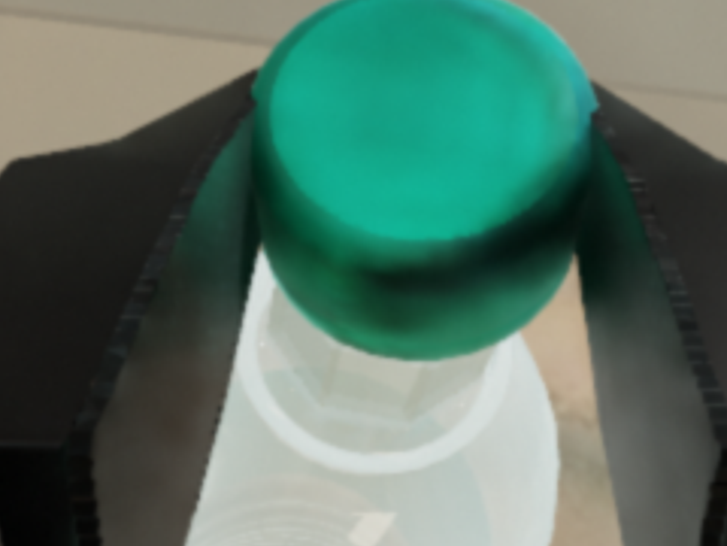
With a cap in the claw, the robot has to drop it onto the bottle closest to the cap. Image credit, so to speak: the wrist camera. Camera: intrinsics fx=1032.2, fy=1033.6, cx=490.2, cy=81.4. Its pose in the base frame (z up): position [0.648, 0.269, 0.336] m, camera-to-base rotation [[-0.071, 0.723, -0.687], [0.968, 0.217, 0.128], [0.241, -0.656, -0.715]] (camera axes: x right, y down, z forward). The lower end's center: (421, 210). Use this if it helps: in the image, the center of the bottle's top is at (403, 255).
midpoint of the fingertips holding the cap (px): (425, 96)
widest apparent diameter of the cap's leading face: 318 px
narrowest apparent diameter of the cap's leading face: 277 px
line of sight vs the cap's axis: 30°
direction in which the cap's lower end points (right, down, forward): [-0.07, 0.60, 0.79]
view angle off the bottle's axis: 34°
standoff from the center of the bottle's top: 7.9 mm
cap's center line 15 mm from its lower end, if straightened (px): (454, 113)
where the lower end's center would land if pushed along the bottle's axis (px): (406, 254)

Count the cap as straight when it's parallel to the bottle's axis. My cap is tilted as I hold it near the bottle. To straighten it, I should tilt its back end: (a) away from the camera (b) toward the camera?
a

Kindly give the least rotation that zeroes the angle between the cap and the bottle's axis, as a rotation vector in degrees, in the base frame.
[-9, -6, 0]

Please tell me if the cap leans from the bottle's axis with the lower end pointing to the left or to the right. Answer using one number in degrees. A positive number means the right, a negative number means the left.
+8

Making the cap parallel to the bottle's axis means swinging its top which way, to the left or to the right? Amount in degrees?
right, 8°
